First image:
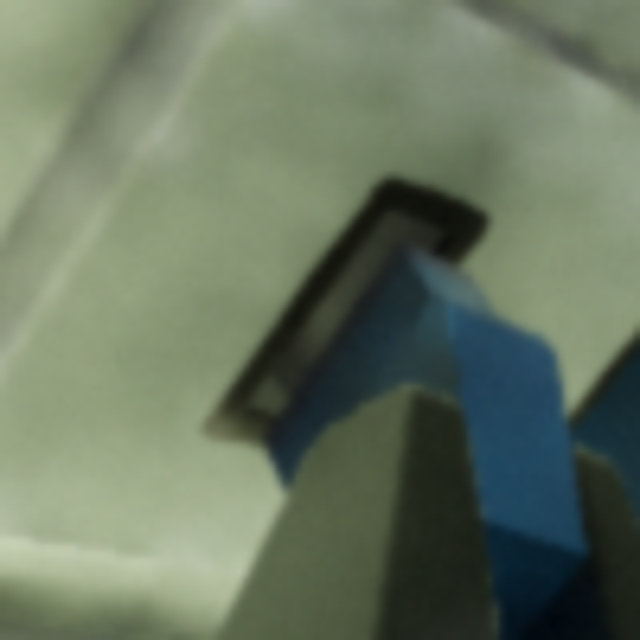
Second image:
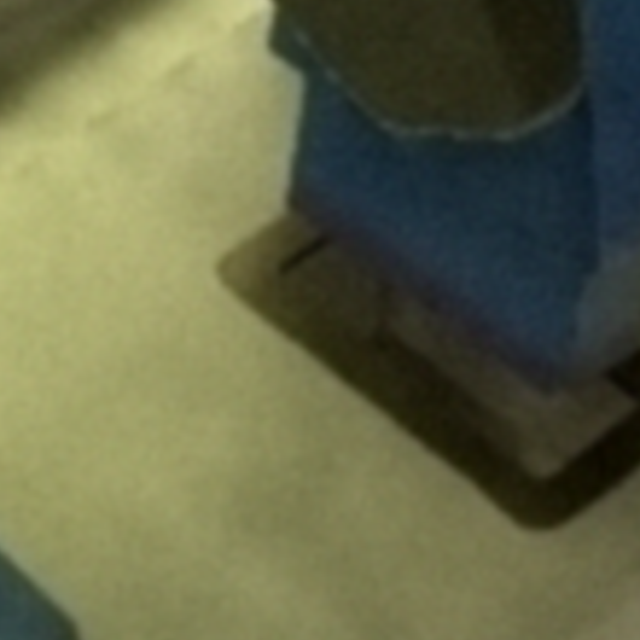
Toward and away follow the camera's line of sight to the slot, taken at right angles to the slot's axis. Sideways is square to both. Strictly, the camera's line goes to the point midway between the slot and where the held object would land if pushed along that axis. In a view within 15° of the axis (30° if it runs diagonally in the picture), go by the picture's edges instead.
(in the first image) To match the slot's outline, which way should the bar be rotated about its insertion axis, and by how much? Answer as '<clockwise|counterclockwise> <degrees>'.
clockwise 2.1
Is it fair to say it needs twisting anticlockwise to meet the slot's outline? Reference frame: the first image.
No
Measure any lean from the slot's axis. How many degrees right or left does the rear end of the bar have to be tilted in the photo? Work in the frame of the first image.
5.8° right.
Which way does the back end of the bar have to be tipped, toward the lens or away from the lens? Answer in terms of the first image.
Away from the lens
